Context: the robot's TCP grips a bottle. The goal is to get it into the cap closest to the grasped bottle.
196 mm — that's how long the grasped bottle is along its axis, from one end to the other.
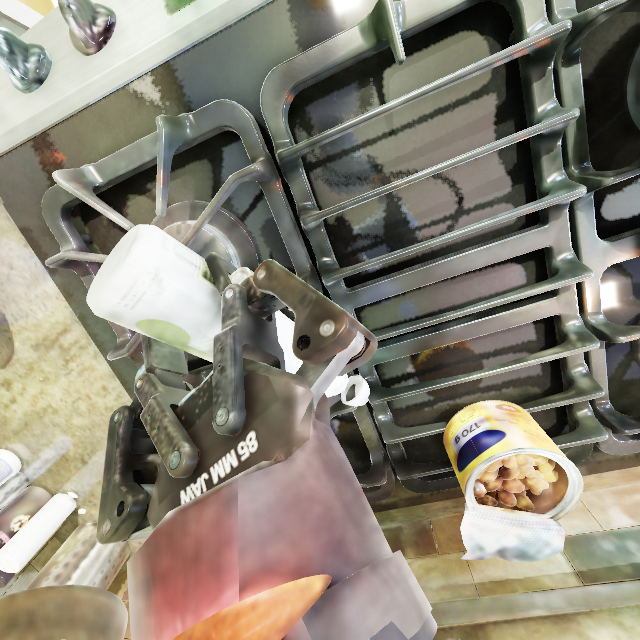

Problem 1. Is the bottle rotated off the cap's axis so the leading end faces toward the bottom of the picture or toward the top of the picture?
up

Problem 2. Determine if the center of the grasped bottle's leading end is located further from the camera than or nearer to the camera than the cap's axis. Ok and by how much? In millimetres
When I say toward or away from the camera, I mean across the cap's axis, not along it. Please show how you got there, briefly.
Leading end at (336, 381), cap at (350, 388)
Gap along the axis ≈ 26.2 mm
Pushed straight in, it lands at (356, 393)
Its miss has a component of 7.3 px nearer to the camera
Scale that way ≈ 0.61 px/mm
Offset = 7.3 / 0.61 = 12.0 mm
Answer: nearer, 12.0 mm

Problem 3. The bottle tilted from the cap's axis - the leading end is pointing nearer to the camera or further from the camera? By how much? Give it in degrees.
further, 19°

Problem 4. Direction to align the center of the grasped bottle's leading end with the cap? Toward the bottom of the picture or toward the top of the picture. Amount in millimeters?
up, 1.3 mm
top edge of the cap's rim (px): (357, 376)
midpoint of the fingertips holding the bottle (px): (190, 293)
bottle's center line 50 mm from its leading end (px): (302, 363)
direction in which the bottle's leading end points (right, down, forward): [0.60, 0.43, 0.68]
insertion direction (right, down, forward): [0.75, 0.53, 0.40]
